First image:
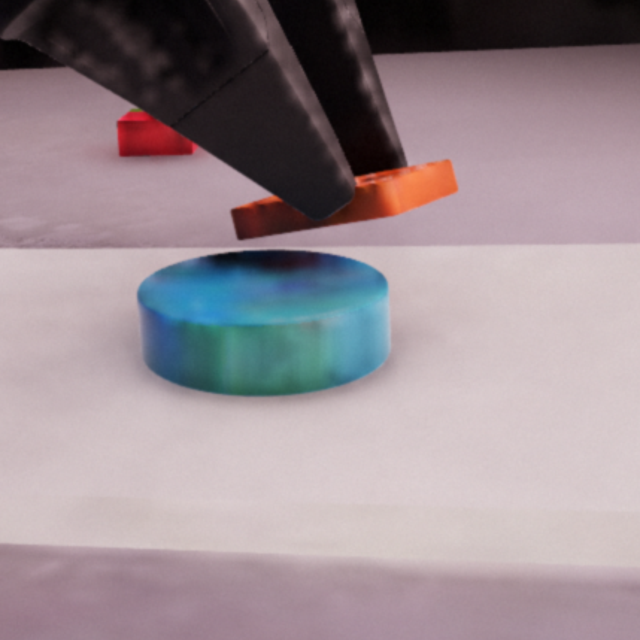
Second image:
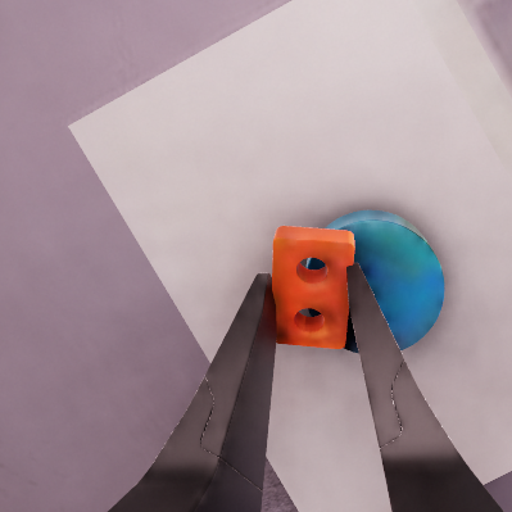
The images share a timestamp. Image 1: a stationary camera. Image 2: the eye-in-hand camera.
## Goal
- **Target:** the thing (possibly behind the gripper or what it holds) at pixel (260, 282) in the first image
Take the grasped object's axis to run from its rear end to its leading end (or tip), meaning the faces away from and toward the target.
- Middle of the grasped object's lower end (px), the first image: (345, 216)
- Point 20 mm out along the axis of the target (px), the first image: (255, 188)
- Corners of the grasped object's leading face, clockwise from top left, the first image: (232, 241), (302, 217), (464, 190), (397, 216)
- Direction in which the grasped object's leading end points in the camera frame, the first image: [0.24, 0.97, -0.04]
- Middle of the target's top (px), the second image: (374, 289)
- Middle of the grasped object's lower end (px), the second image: (312, 281)
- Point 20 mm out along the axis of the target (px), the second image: (380, 319)
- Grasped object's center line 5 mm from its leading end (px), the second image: (311, 291)
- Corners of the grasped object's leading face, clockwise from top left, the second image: (276, 224), (354, 230), (344, 333), (273, 327)
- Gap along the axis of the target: 9.7 mm
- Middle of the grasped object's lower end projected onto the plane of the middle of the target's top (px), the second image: (313, 269)
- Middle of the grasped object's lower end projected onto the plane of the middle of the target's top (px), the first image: (347, 260)
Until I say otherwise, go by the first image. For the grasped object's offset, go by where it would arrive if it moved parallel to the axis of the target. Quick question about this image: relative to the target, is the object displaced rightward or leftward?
It's displaced rightward.
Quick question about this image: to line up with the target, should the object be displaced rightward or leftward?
It should be displaced leftward.
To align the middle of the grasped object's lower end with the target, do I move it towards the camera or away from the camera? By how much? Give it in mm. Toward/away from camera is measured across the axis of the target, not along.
14.8 mm towards
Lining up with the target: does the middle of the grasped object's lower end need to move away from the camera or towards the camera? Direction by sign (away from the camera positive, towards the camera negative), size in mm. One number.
-14.8
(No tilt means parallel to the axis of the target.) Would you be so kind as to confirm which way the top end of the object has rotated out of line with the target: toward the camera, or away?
Away
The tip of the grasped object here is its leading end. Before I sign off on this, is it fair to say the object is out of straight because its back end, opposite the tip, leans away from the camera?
Yes
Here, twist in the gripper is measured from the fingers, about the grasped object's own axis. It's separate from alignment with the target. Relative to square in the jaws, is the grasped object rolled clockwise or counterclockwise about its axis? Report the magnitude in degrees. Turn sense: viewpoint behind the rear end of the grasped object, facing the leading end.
13° clockwise
